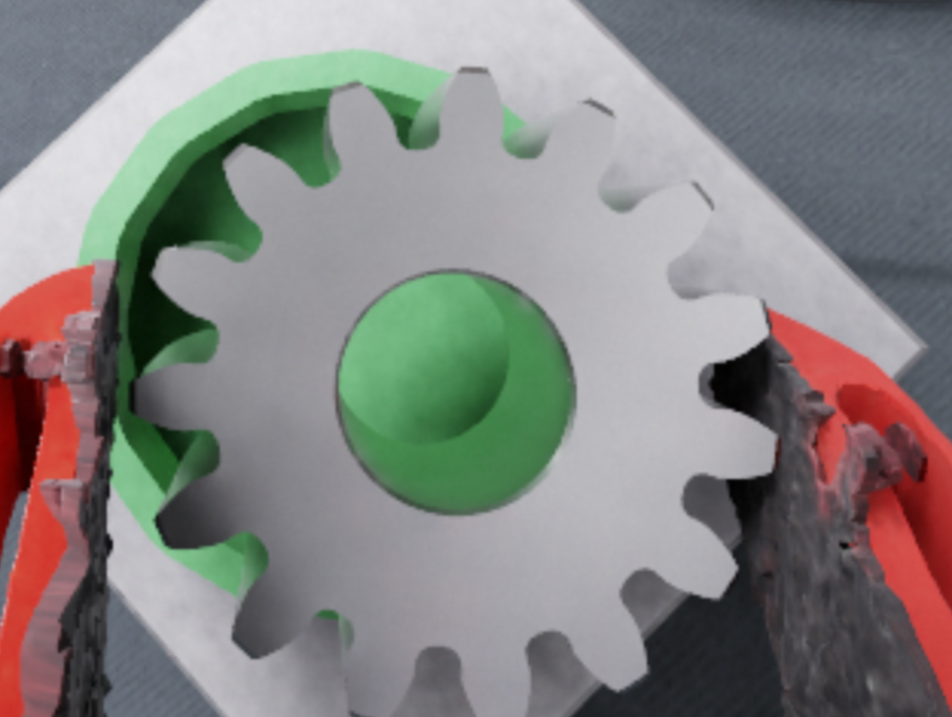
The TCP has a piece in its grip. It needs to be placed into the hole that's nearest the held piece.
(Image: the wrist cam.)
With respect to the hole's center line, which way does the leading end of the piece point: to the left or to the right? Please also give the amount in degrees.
Left, 1°
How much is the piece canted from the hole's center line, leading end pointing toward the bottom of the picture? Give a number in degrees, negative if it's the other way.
-2
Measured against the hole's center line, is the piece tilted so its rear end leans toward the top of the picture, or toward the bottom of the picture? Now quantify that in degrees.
Down, 2°
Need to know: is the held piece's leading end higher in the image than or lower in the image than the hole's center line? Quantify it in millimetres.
Lower, 1.7 mm
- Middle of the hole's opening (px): (343, 325)
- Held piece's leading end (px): (419, 351)
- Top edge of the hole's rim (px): (341, 84)
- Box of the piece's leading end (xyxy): [170, 100, 671, 614]
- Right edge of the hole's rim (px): (588, 326)
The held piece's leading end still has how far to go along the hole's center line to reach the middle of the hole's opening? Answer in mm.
Can't tell exactly from nearly end-on: roughly 4 to 17 mm. A side view would settle it.
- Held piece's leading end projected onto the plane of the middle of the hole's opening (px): (413, 344)
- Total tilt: 2°
